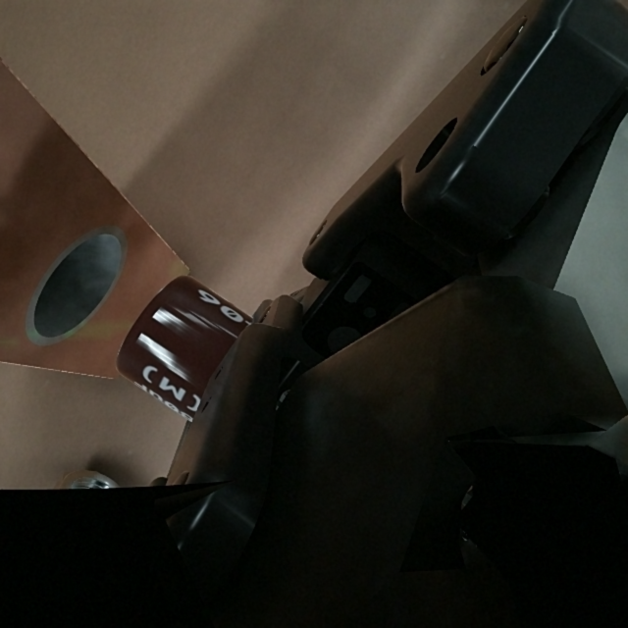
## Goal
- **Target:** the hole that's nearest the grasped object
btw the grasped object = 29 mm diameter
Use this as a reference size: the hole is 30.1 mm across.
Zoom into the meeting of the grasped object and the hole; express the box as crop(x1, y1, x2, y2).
crop(0, 110, 330, 440)
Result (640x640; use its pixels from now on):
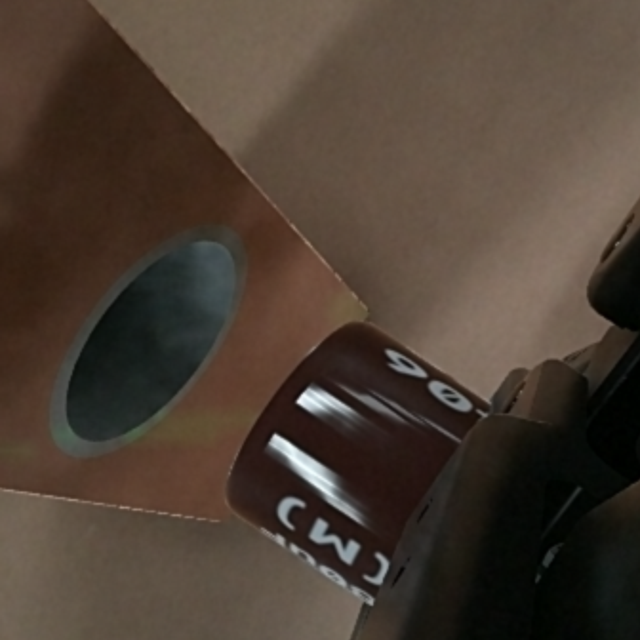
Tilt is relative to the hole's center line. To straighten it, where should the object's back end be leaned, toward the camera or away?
It should be leaned toward the camera.
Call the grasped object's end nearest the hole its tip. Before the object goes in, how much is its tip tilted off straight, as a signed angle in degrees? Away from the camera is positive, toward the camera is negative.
-4.8°
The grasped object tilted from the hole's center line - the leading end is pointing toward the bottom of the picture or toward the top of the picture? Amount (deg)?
Up, 1.1 deg
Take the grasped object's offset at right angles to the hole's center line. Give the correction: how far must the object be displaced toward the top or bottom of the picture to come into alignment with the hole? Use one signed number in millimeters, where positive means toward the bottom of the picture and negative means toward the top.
+2.2 mm
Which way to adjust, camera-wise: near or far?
Far.
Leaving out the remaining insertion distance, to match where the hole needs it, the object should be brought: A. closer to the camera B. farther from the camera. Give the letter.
B
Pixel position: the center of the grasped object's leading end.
[295, 410]
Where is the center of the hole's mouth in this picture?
[156, 342]
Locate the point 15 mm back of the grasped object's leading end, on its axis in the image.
[394, 477]
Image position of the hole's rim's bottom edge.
[84, 440]
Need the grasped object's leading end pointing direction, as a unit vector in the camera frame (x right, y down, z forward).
[-0.83, -0.56, 0.01]
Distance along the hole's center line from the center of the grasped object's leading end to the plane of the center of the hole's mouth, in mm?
20.9 mm
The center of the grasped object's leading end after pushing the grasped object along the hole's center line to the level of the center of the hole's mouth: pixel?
[160, 324]
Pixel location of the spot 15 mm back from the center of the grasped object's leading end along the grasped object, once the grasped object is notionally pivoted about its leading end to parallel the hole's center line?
[394, 474]
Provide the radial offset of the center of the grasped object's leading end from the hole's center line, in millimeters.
3.1 mm
